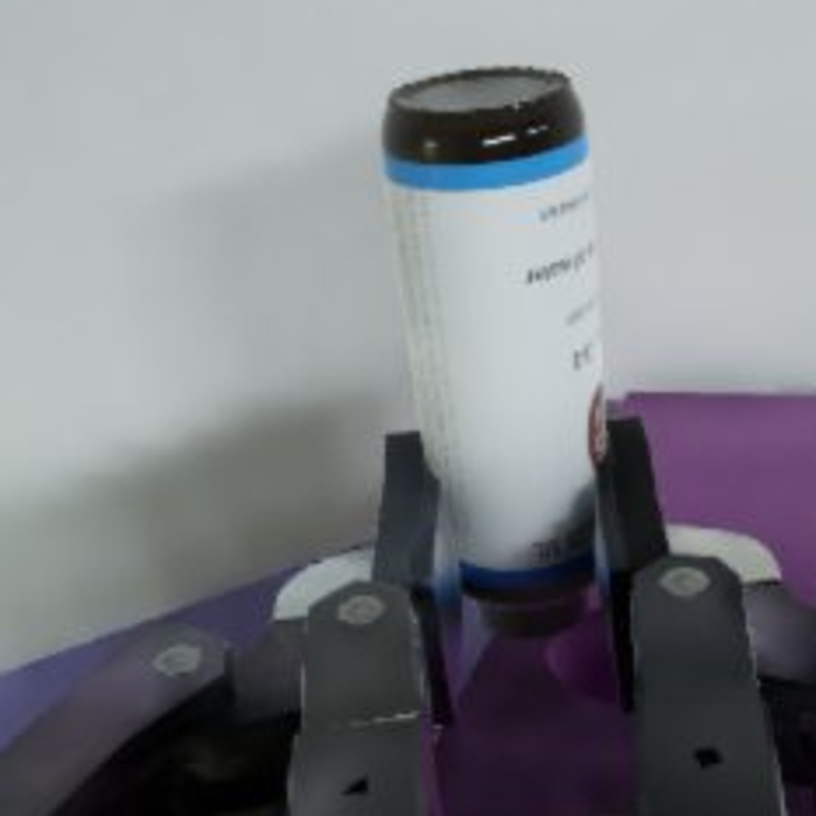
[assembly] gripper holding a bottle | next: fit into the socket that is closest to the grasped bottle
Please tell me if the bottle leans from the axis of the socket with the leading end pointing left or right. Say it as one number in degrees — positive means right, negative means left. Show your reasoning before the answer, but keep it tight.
Leading end at [532, 605]
50 mm back along its center line: [497, 268]
If it were straight, that would be at [498, 256]
The difference has a component of 0.3 px left
At about 8.14 px/mm, that's 0.3 / 8.14 = 0.0 mm
Its tail end leans asin(0.0 / 50) = 0° that way
Answer: 0
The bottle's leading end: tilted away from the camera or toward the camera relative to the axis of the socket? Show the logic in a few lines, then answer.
If it were straight, the bottle would be seen about 60° from end-on
It's seen about 55° from end-on
Its tail end leans 60 - 55 = 5° toward the camera, so its leading end points away from the camera
Answer: away
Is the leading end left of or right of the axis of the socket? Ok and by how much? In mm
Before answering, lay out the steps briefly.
Leading end at [532, 605], socket at [645, 649]
Gap along the axis ≈ 9.0 mm
Pushed straight in, it lands at [537, 659]
Its miss has a component of 108.7 px left
Scale that way ≈ 6.93 px/mm
Offset = 108.7 / 6.93 = 15.7 mm
Answer: left, 15.7 mm
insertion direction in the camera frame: [0.08, 0.90, 0.43]
